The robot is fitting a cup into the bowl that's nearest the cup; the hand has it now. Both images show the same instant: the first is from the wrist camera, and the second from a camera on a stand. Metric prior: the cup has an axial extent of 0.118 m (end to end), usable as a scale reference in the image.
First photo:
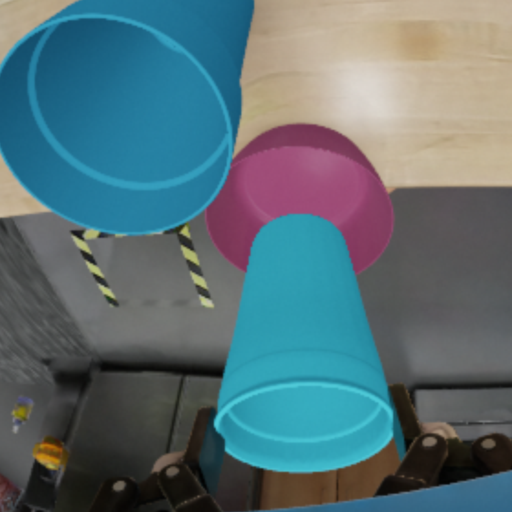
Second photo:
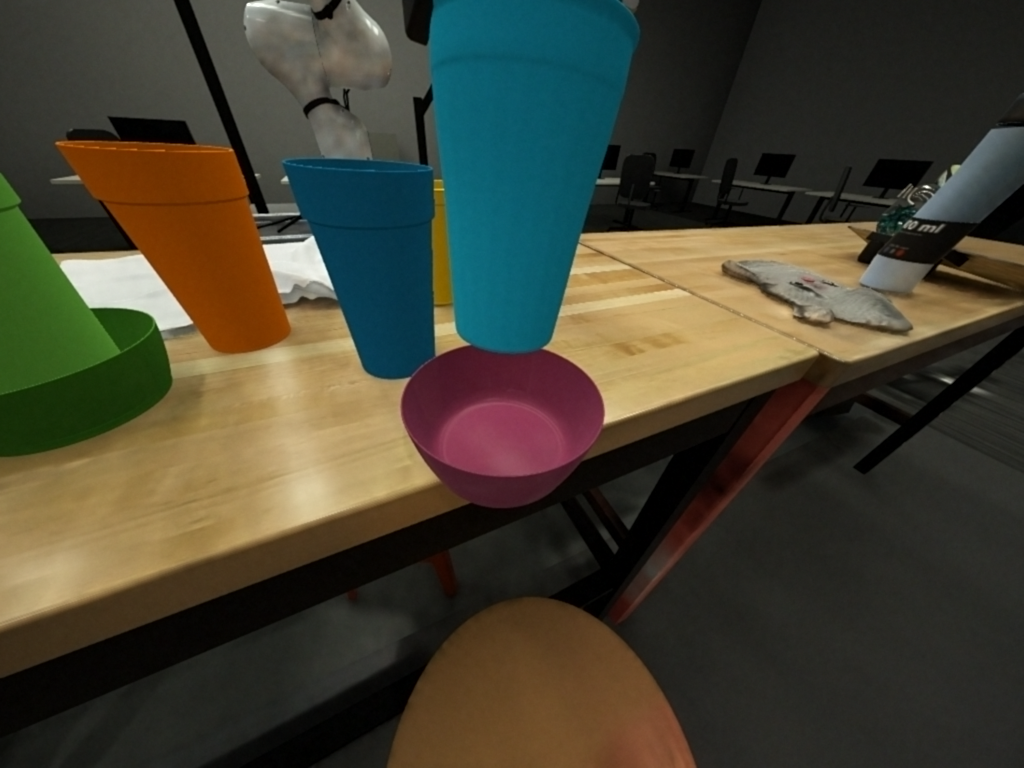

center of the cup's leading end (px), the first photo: (299, 249)
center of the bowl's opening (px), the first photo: (298, 225)
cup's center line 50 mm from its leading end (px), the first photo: (301, 314)
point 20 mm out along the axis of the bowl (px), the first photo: (297, 247)
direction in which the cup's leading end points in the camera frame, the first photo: [-0.01, -0.70, 0.71]
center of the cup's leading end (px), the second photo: (504, 333)
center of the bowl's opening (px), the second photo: (504, 392)
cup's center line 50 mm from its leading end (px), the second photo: (513, 237)
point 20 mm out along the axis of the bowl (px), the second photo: (506, 365)
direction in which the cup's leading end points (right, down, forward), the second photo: [-0.10, 0.84, 0.53]
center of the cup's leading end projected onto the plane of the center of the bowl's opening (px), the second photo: (501, 381)
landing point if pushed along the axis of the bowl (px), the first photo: (302, 211)

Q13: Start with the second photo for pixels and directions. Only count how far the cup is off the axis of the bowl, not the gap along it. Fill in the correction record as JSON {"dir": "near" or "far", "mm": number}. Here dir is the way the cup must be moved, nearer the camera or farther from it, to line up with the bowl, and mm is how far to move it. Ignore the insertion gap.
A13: {"dir": "near", "mm": 11.4}

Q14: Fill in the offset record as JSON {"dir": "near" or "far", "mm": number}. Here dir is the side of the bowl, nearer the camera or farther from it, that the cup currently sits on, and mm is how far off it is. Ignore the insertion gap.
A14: {"dir": "far", "mm": 11.4}

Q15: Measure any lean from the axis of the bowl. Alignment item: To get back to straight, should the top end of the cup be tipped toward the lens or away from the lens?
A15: The top end should be tipped 6° toward the lens.

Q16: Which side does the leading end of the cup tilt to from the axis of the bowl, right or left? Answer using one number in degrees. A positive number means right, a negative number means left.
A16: -2

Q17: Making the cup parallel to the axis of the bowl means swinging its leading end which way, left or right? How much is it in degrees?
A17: right, 2°

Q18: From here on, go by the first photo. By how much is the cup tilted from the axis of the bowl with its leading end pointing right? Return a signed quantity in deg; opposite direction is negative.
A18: -4

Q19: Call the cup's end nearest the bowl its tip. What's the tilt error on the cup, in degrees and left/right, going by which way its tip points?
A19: 4° left
